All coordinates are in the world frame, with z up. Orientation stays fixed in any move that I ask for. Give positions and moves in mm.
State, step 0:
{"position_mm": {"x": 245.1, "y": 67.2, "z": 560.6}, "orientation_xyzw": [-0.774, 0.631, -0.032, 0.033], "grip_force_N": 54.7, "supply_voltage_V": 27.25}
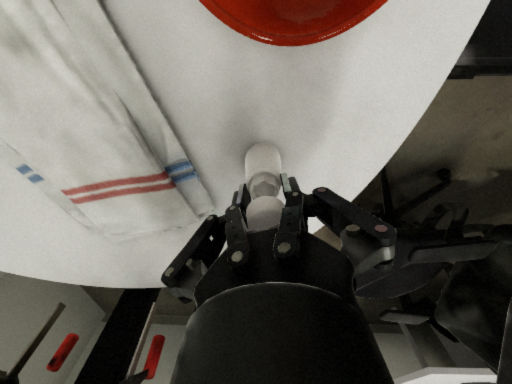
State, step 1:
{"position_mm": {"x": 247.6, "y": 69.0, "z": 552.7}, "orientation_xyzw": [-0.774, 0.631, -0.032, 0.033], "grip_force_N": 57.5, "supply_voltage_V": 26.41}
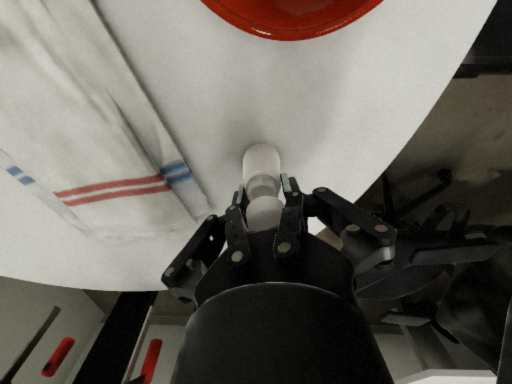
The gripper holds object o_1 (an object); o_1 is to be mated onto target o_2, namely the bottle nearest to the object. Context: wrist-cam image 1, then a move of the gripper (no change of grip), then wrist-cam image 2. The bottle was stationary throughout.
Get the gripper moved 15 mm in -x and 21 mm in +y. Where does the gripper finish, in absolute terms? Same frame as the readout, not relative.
{"x": 232.6, "y": 90.0, "z": 552.7}
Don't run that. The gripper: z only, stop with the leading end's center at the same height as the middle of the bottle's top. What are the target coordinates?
{"x": 247.6, "y": 69.0, "z": 531.3}
